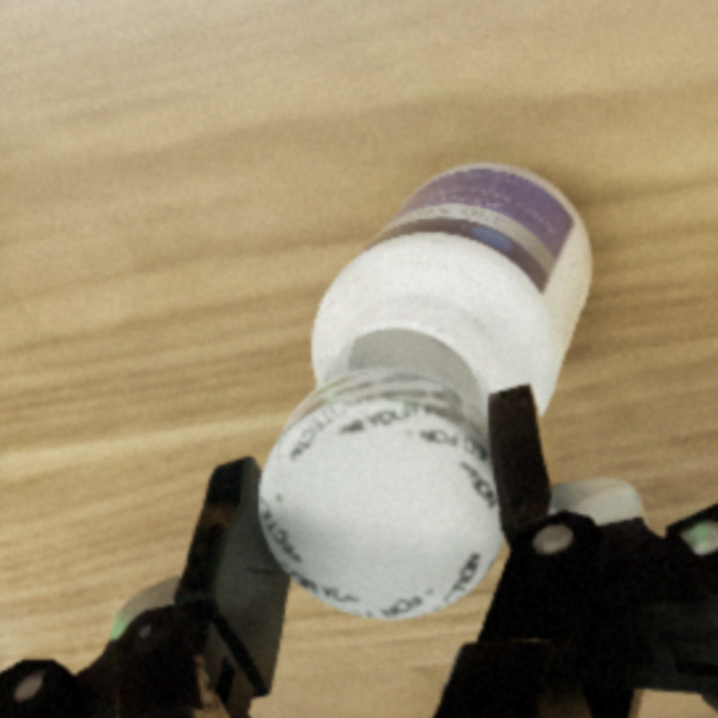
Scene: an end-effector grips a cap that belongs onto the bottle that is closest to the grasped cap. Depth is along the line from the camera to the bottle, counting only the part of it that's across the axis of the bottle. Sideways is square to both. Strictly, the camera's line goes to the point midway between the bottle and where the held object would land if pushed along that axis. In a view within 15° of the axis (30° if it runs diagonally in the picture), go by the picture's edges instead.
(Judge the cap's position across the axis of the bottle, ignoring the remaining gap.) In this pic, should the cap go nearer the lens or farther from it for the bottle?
Nearer
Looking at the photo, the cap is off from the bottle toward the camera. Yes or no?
No
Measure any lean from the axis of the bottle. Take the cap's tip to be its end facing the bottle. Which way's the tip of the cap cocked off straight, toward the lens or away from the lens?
Away
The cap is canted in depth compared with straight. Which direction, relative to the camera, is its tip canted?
Away from the camera
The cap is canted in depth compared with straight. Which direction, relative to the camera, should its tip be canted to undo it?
Toward the camera
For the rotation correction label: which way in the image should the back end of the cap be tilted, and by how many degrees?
Left, 6°
